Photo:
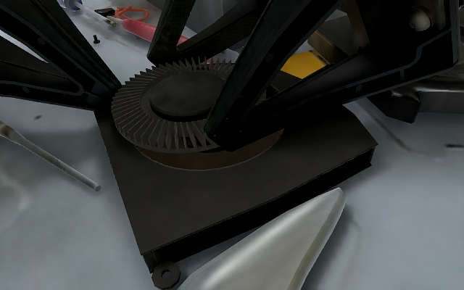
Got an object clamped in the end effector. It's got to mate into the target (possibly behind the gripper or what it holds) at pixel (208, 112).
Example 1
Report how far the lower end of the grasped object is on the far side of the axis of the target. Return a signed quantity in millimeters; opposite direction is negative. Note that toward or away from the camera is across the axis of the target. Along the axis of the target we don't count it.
5

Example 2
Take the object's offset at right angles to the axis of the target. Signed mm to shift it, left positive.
-6 mm

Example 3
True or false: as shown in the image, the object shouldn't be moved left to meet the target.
True

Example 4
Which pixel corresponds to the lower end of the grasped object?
(190, 102)

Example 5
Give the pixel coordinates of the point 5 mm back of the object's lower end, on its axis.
(189, 91)

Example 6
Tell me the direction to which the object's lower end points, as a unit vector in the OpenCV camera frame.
[0.05, 0.75, 0.66]

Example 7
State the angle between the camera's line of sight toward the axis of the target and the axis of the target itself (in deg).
53°

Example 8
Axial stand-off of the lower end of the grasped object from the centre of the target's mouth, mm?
2 mm

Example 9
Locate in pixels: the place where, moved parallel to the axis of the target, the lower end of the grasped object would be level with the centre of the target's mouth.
(191, 106)

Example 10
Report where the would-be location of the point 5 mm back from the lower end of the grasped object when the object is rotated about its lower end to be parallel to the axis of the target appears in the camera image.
(188, 91)
